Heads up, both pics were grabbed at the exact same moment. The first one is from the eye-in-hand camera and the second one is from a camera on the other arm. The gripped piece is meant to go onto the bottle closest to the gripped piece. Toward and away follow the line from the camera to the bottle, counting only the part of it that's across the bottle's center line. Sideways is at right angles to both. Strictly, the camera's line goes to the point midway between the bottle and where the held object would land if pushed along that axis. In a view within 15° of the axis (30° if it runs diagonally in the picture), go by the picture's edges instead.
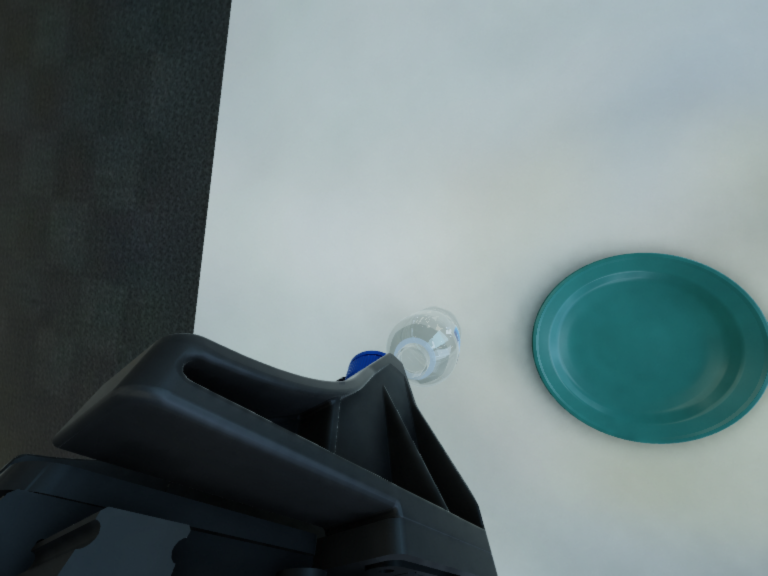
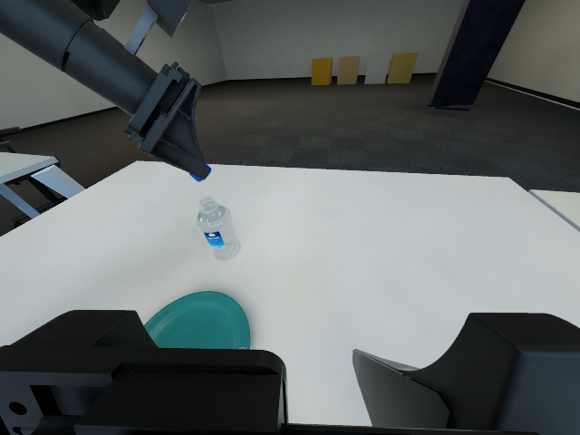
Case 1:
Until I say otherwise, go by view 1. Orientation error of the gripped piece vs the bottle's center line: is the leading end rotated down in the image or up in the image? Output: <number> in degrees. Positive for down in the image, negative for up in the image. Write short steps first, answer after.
Leading end at [374, 371]
10 mm back along its center line: [372, 384]
If it were straight, that would be at [368, 377]
The difference has a component of 7.6 px down in the image
At about 1.85 px/mm, that's 7.6 / 1.85 = 4.1 mm
Its tail end leans asin(4.1 / 10) = 24° that way, so its leading end points up in the image
Final answer: -24
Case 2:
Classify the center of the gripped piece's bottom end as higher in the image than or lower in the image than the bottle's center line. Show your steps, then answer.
Leading end at [374, 371], bottle at [410, 363]
Gap along the axis ≈ 42.3 mm
Pushed straight on, it lands at [395, 352]
Its miss has a component of 9.5 px up in the image
Scale that way ≈ 1.39 px/mm
Offset = 9.5 / 1.39 = 6.8 mm
Final answer: higher
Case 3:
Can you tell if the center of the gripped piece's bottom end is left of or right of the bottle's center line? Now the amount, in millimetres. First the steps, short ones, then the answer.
Leading end at [374, 371], bottle at [410, 363]
Gap along the axis ≈ 42.3 mm
Pushed straight on, it lands at [395, 352]
Its miss has a component of 15.0 px left
Scale that way ≈ 1.36 px/mm
Offset = 15.0 / 1.36 = 11.0 mm
Final answer: 11.0 mm left
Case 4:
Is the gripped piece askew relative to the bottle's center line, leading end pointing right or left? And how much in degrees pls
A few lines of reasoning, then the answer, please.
Leading end at [374, 371]
10 mm back along its center line: [372, 384]
If it were straight, that would be at [368, 377]
The difference has a component of 3.2 px right
At about 1.75 px/mm, that's 3.2 / 1.75 = 1.8 mm
Its tail end leans asin(1.8 / 10) = 10° that way, so its leading end points left
Final answer: 10° left
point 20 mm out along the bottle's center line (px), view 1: [403, 372]
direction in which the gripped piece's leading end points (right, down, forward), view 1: [0.11, -0.43, 0.90]
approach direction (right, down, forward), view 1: [0.32, -0.02, 0.95]
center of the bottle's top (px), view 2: [206, 200]
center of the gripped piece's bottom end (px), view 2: [204, 174]
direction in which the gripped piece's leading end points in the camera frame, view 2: [0.46, 0.54, 0.70]
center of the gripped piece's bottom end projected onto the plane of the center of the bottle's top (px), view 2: [212, 196]
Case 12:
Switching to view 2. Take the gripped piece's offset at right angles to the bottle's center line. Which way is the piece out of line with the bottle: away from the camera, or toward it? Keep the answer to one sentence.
It is out of line away from the camera.
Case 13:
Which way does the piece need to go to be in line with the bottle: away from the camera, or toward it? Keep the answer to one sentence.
It needs to go toward the camera.
